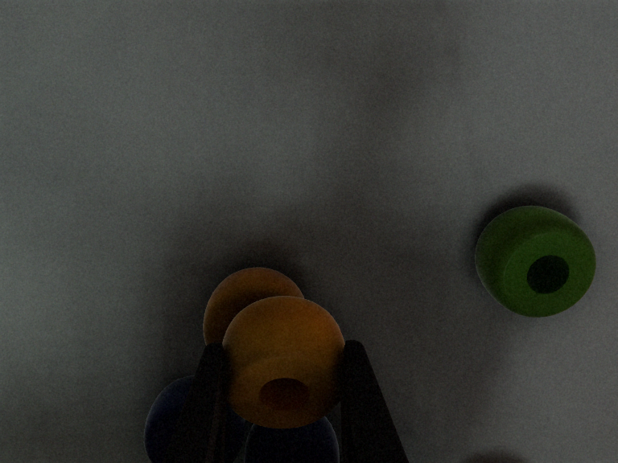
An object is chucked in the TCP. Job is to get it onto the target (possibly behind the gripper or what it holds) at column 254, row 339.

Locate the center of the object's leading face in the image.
x=283, y=332

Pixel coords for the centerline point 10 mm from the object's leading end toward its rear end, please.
x=283, y=364

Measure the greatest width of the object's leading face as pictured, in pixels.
108

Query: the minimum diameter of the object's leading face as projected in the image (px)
77

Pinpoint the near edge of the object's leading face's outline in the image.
x=287, y=291

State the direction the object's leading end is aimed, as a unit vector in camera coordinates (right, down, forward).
[-0.05, -0.56, 0.82]

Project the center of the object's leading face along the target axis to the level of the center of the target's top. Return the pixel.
x=283, y=315

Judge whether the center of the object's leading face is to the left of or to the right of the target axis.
right

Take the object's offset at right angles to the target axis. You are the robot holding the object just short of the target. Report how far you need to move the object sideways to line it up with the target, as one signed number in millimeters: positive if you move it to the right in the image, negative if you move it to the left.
-6.9 mm

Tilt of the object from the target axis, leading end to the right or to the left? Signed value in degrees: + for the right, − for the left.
-2.4

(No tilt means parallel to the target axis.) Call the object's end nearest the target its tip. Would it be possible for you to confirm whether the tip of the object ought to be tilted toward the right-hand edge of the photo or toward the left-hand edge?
It ought to be tilted toward the right-hand edge.

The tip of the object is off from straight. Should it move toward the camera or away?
away

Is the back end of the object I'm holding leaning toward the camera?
No.

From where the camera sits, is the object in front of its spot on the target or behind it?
in front

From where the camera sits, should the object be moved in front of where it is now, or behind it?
behind
